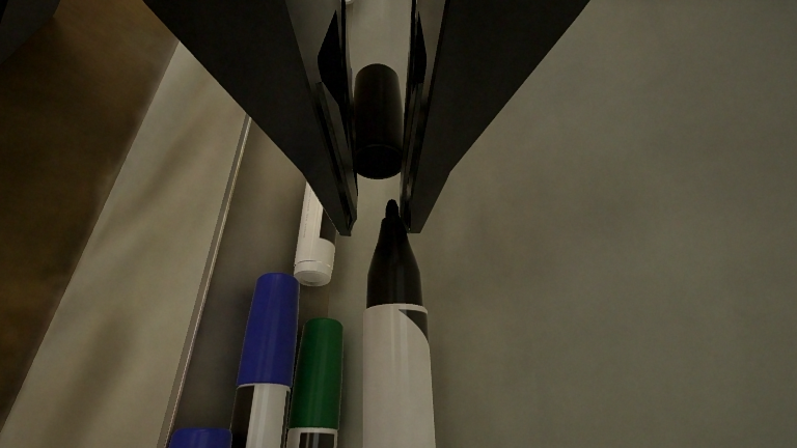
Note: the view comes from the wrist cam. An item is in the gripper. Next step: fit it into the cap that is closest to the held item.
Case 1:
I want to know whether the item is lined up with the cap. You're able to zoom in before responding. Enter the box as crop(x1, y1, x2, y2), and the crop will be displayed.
crop(290, 80, 500, 290)
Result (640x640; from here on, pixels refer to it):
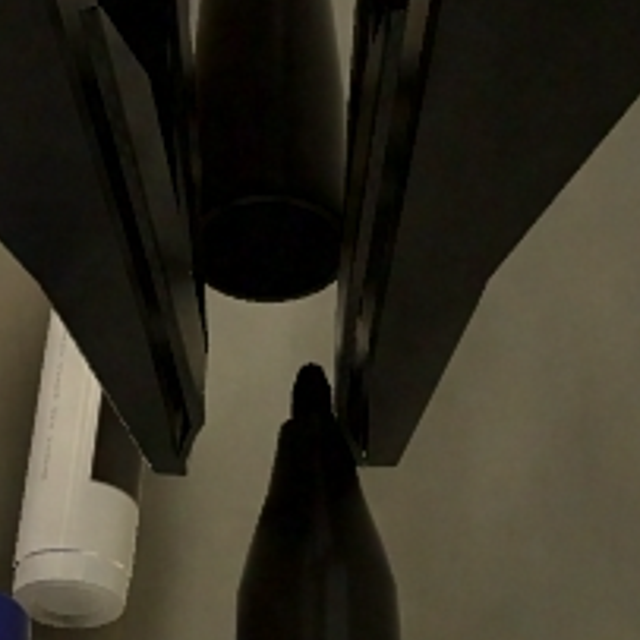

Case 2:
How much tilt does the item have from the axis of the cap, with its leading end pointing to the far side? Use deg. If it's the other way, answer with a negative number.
-7

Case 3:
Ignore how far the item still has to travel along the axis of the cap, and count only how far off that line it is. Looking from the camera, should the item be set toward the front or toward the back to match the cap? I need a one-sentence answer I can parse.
It should be set toward the front.

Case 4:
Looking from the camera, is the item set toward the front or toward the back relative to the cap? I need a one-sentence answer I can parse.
It is set toward the back.
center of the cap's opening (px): (268, 251)
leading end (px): (310, 361)
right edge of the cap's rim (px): (342, 251)
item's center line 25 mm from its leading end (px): (317, 600)
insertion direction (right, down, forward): [-0.02, -0.85, 0.53]
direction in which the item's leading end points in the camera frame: [-0.03, -0.91, 0.42]
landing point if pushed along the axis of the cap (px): (309, 269)
